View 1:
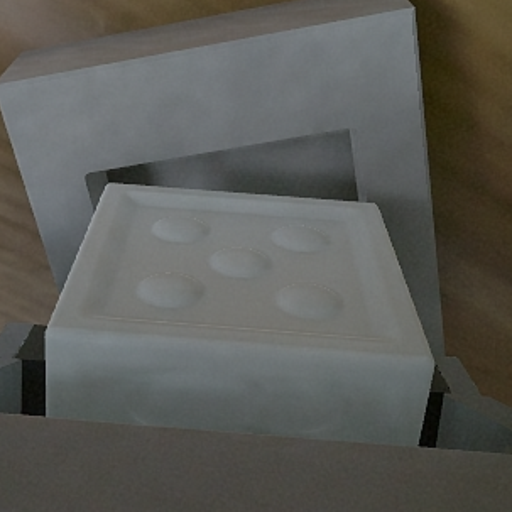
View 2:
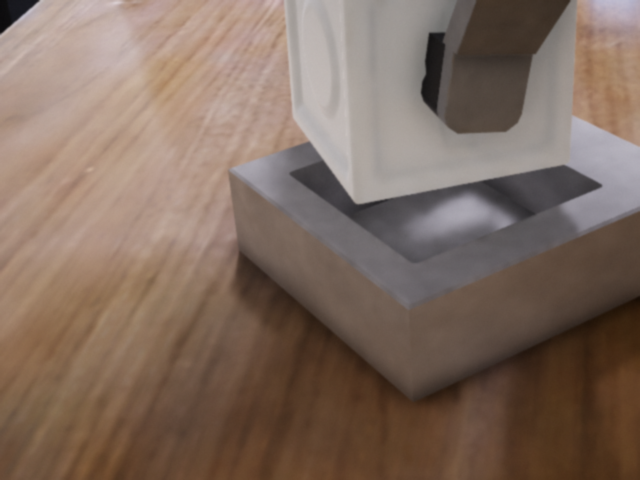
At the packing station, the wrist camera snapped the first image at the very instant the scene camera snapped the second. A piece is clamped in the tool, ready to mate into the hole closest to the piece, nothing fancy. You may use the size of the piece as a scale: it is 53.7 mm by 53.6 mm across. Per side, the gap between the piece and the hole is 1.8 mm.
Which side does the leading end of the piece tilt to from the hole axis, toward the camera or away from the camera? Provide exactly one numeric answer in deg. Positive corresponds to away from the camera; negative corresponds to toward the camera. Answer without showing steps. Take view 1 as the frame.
2
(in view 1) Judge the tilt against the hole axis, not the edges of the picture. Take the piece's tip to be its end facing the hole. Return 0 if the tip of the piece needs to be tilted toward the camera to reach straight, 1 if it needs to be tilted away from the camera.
0
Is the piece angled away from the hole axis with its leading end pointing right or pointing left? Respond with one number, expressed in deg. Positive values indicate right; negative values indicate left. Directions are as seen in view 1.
1
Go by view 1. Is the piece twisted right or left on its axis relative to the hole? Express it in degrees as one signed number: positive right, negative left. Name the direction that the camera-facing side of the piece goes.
15
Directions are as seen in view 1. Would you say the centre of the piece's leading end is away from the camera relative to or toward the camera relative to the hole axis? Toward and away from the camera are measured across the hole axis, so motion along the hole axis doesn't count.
away
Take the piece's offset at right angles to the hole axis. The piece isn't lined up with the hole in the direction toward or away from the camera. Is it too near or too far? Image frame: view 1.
Too far
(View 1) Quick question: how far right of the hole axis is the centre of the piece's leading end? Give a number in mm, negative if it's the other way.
-2.5
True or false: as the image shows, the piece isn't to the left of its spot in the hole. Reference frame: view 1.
False
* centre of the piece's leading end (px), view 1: (231, 308)
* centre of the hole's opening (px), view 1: (242, 269)
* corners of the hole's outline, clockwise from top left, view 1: (83, 173), (357, 126), (386, 356), (144, 391)
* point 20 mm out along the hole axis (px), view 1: (244, 321)
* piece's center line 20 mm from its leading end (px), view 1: (229, 365)
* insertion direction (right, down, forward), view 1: [0.02, -0.42, 0.91]
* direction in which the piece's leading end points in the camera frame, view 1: [0.04, -0.39, 0.92]
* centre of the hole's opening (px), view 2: (440, 179)
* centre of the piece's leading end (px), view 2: (424, 141)
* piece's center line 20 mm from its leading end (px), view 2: (422, 65)
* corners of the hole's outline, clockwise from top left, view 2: (287, 173), (462, 111), (604, 185), (413, 264)
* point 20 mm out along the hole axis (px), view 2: (438, 107)
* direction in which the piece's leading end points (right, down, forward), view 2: [0.06, 0.87, 0.49]
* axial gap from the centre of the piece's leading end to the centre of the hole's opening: 10.5 mm
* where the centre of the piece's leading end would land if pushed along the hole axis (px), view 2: (425, 178)
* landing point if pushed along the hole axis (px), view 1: (231, 282)
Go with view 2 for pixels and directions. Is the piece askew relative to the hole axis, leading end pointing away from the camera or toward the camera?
toward
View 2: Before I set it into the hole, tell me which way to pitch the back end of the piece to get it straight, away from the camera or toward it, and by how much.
Toward the camera by 2°
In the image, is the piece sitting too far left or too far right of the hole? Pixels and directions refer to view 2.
Left
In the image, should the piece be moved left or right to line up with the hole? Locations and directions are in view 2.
Right
